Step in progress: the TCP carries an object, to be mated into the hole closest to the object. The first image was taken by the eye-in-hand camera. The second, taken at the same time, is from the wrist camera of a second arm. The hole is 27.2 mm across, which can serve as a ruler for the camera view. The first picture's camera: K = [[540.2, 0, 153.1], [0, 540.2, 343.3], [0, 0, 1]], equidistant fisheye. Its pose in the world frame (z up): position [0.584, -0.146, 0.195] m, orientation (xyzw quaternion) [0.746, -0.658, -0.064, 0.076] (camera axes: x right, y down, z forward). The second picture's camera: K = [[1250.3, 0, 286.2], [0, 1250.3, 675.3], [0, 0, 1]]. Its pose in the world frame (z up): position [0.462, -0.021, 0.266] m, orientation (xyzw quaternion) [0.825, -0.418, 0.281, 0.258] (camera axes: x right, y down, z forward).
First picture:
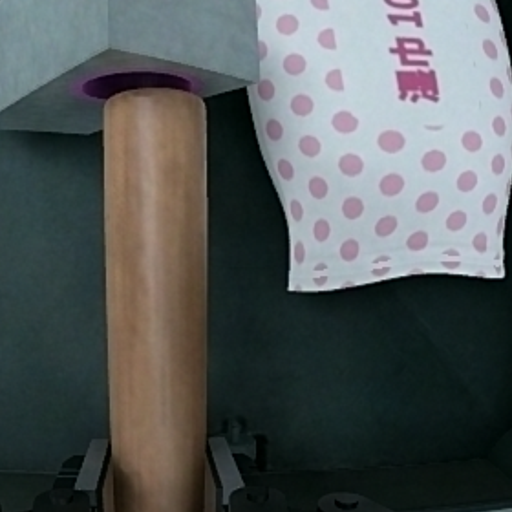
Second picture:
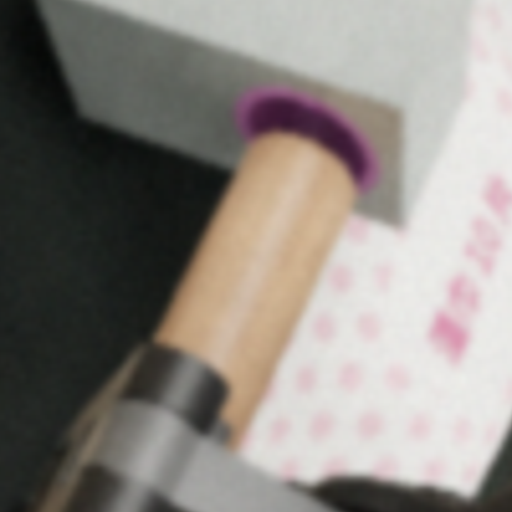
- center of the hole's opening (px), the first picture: (137, 87)
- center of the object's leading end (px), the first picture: (154, 99)
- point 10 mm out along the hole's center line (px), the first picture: (137, 126)
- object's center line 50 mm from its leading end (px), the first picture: (156, 297)
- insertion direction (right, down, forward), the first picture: [-0.02, -0.98, -0.20]
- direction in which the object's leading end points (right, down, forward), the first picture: [-0.01, -0.98, -0.18]
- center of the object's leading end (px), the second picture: (304, 169)
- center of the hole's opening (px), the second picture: (307, 144)
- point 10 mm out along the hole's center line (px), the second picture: (287, 184)
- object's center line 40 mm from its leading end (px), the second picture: (227, 330)
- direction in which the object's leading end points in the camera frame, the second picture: [0.40, -0.90, 0.17]
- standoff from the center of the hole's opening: 2.5 mm
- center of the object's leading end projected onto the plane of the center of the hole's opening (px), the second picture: (309, 159)
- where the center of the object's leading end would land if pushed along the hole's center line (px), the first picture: (154, 90)

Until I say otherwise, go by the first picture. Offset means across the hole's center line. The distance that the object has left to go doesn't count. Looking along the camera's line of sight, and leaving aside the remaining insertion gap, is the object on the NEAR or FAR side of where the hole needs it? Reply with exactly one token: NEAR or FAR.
FAR

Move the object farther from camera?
No

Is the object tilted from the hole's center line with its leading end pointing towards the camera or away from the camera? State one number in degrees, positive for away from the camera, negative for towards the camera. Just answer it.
1.1

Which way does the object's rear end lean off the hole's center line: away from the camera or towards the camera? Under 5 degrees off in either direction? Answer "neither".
neither
